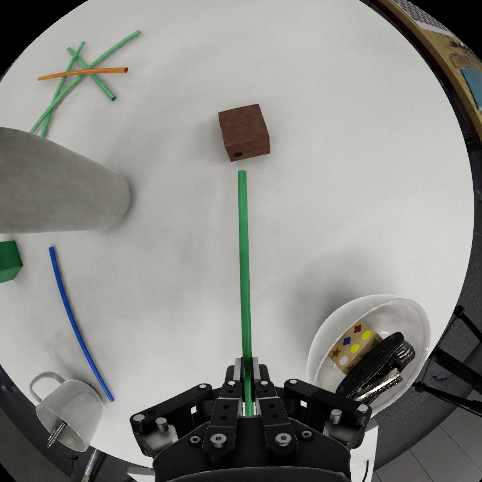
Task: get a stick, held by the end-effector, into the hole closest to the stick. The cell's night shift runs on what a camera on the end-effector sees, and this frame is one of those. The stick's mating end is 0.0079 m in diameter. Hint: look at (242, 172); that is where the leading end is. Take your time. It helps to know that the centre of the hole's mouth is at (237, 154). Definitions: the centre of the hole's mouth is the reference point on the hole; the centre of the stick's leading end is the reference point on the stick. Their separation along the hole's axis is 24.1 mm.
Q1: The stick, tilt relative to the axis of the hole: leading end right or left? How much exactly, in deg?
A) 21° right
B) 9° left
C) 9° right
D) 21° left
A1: C
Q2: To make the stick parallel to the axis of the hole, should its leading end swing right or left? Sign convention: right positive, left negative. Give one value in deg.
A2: -9
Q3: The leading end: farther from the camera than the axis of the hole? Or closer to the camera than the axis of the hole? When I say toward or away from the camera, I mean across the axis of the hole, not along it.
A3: closer
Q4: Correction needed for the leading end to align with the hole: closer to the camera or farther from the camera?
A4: farther
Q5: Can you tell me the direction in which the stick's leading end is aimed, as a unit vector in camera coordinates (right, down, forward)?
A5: [-0.03, -1.00, 0.05]
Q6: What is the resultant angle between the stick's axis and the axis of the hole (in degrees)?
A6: 9°
